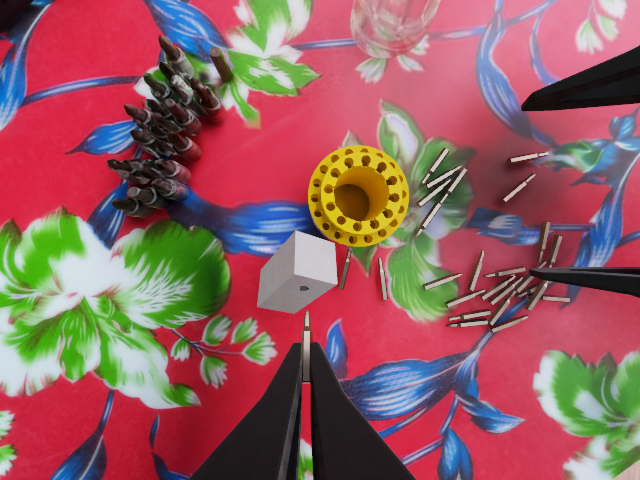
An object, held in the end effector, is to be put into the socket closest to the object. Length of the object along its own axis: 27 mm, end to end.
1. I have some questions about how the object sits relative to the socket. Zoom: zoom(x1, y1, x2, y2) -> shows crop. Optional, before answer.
zoom(240, 240, 420, 420)
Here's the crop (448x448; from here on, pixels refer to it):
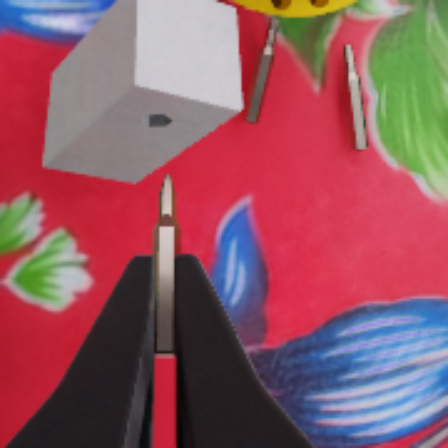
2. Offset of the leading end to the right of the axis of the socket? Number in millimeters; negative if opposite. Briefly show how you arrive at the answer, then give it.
Leading end at (167, 175), socket at (156, 120)
Gap along the axis ≈ 11.6 mm
Pushed straight in, it lands at (167, 111)
Its miss has a component of 11.1 px to the right
Scale that way ≈ 5.63 px/mm
Offset = 11.1 / 5.63 = 2.0 mm
So: 2.0
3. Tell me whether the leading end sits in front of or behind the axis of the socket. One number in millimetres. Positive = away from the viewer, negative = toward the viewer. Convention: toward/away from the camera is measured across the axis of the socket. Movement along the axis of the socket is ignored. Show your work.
Leading end at (167, 175), socket at (156, 120)
Gap along the axis ≈ 11.6 mm
Pushed straight in, it lands at (167, 111)
Its miss has a component of 9.6 px toward the viewer
Scale that way ≈ 2.42 px/mm
Offset = 9.6 / 2.42 = 4.0 mm
So: -4.0
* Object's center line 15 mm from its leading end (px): (166, 269)
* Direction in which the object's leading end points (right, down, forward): [-0.01, -0.84, 0.55]
